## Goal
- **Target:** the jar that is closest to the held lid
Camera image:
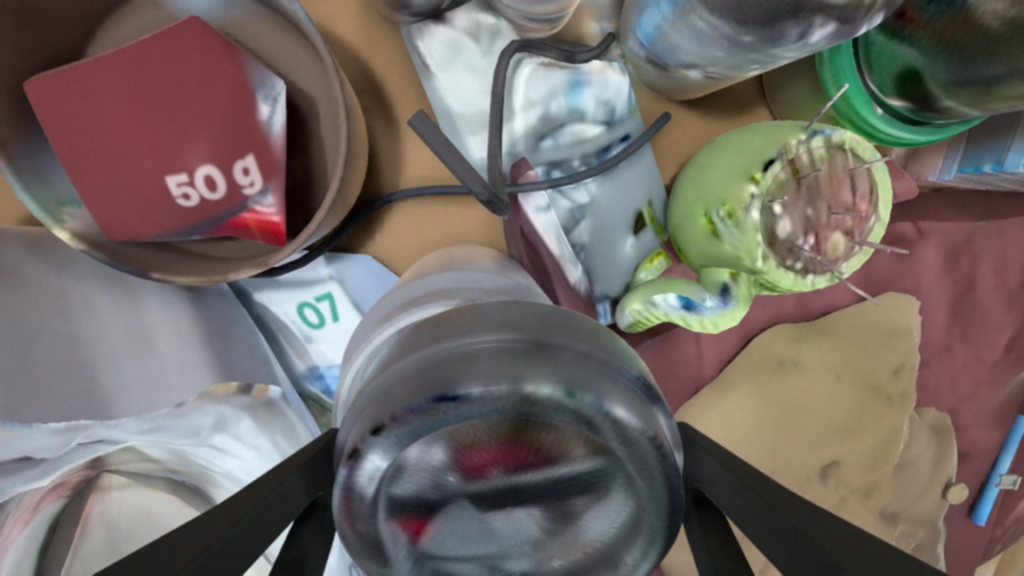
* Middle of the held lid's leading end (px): (508, 433)
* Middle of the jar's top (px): (464, 424)
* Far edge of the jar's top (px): (472, 534)
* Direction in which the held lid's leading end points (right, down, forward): [-0.01, -0.41, 0.91]
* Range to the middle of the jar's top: 13.5 cm
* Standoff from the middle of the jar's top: 13 mm
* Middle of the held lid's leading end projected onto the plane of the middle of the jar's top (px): (505, 409)

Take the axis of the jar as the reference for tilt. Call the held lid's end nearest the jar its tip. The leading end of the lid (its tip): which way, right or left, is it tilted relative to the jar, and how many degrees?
Right, 5°

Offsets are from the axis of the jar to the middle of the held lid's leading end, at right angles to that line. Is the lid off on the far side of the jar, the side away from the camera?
No

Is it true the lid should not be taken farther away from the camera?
No

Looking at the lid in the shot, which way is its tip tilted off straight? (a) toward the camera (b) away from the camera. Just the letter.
a

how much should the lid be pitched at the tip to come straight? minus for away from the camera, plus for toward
-12°
